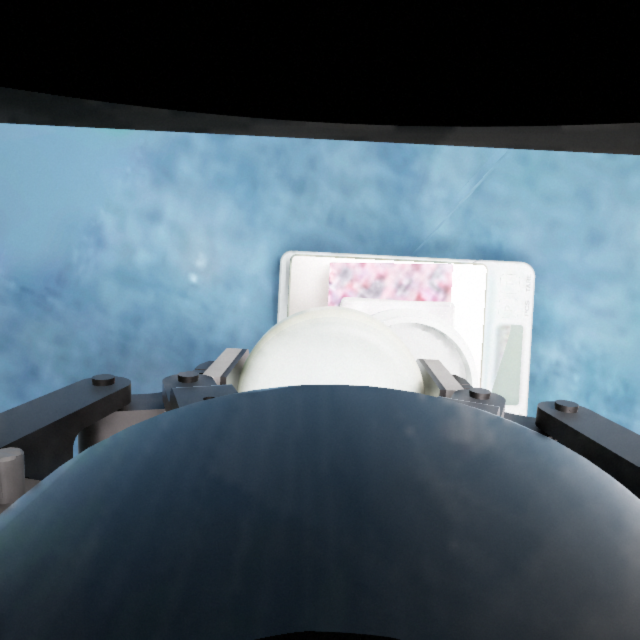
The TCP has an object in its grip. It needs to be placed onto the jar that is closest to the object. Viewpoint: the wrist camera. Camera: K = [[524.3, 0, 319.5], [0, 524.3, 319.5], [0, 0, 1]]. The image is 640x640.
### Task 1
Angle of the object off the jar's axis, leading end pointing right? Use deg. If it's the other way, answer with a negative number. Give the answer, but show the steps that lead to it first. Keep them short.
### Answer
Leading end at (330, 394)
10 mm back along its center line: (330, 404)
If it were straight, that would be at (330, 399)
The difference has a component of 0.1 px right
At about 3.45 px/mm, that's 0.1 / 3.45 = 0.0 mm
Its rear end leans asin(0.0 / 10) = 0° that way
=> 0

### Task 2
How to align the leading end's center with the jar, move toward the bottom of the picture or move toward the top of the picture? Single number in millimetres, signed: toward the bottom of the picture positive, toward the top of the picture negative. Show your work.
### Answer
Leading end at (330, 394), jar at (408, 385)
Gap along the axis ≈ 5.8 mm
Pushed straight on, it lands at (330, 391)
Its miss has a component of 6.4 px toward the bottom of the picture
Scale that way ≈ 3.13 px/mm
Offset = 6.4 / 3.13 = 2.0 mm
=> -2.0

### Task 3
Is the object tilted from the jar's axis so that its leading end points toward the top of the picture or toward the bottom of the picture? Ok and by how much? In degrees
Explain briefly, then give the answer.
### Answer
Leading end at (330, 394)
10 mm back along its center line: (330, 404)
If it were straight, that would be at (330, 399)
The difference has a component of 5.0 px toward the bottom of the picture
At about 3.44 px/mm, that's 5.0 / 3.44 = 1.5 mm
Its rear end leans asin(1.5 / 10) = 9° that way, so its leading end points toward the top of the picture
=> Up, 9 degrees
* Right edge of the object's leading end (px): (420, 394)
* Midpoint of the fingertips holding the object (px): (330, 386)
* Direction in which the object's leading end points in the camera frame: [0.02, -0.16, 0.99]
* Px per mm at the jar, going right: 3.1
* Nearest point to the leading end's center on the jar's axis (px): (411, 388)
